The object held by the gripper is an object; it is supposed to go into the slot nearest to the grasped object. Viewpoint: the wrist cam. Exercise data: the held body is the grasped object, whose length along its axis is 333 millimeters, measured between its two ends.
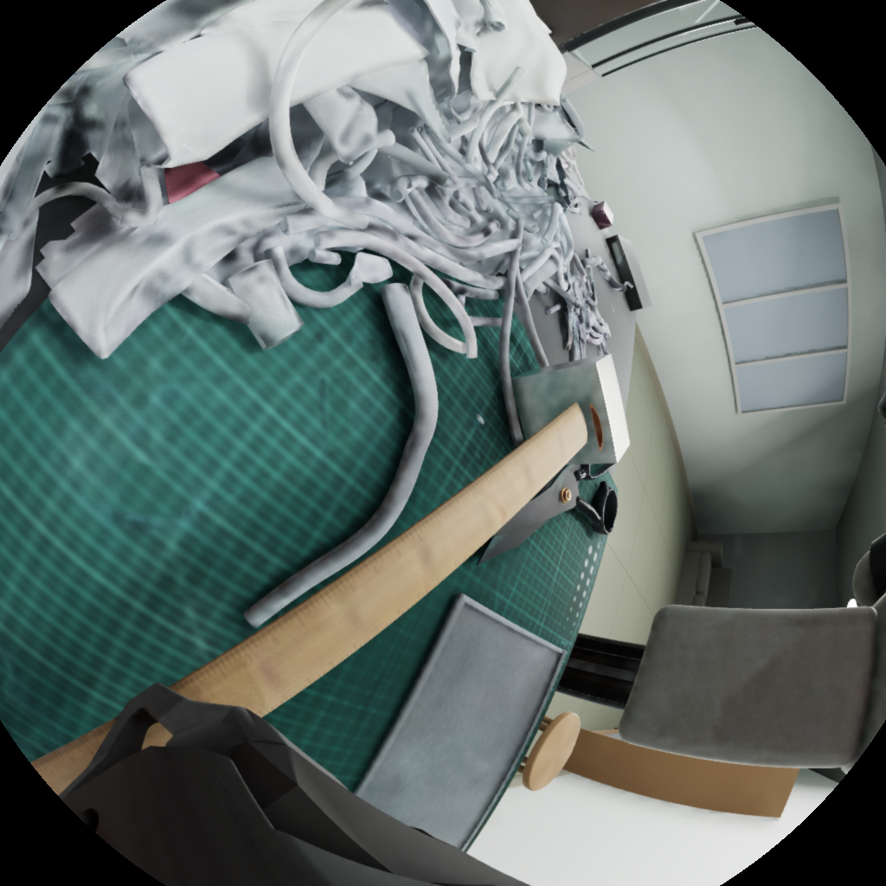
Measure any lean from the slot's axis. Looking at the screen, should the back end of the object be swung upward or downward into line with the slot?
upward

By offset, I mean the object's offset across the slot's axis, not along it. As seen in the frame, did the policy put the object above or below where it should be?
Above

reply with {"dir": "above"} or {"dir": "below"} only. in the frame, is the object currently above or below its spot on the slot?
{"dir": "above"}

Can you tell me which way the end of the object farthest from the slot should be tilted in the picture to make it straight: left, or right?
Right

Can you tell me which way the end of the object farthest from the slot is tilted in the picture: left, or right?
Left

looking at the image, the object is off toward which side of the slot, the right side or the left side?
the left side

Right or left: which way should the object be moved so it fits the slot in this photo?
right

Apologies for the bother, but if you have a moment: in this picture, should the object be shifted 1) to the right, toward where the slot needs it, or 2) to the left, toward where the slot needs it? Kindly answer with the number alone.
1
